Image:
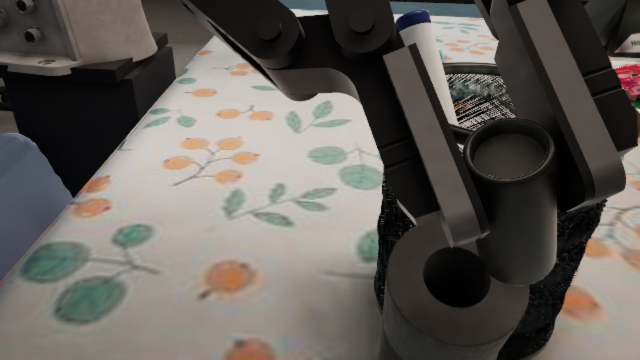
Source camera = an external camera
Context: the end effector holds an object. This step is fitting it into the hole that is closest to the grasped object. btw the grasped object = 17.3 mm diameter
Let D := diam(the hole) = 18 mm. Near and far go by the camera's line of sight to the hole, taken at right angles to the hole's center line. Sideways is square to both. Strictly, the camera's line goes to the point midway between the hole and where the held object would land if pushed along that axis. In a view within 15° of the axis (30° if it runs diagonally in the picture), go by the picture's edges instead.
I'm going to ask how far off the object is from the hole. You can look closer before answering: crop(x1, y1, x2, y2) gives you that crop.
crop(330, 50, 640, 360)
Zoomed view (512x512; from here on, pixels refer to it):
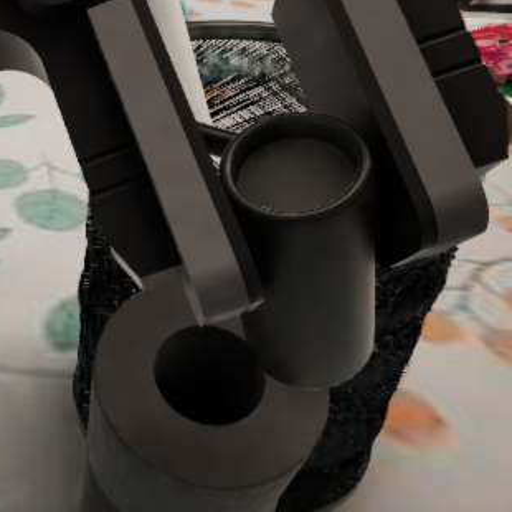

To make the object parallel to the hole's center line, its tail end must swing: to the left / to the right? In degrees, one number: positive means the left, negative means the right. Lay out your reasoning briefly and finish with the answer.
Leading end at (307, 334)
30 mm back along its center line: (297, 213)
If it were straight, that would be at (372, 211)
The difference has a component of 68.5 px to the left
At about 9.23 px/mm, that's 68.5 / 9.23 = 7.4 mm
Its tail end leans asin(7.4 / 30) = 14° that way, so its leading end points to the right
Final answer: -14

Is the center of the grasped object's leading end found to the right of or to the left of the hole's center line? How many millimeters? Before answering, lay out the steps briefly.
Leading end at (307, 334), hole at (208, 373)
Gap along the axis ≈ 17.6 mm
Pushed straight in, it lands at (280, 385)
Its miss has a component of 70.8 px to the right
Scale that way ≈ 6.5 px/mm
Offset = 70.8 / 6.5 = 10.9 mm
Final answer: 10.9 mm right

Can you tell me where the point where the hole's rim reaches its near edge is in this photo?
(187, 418)

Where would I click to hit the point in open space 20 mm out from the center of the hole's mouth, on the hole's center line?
(229, 313)

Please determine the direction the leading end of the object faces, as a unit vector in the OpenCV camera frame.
[0.34, 0.59, 0.73]
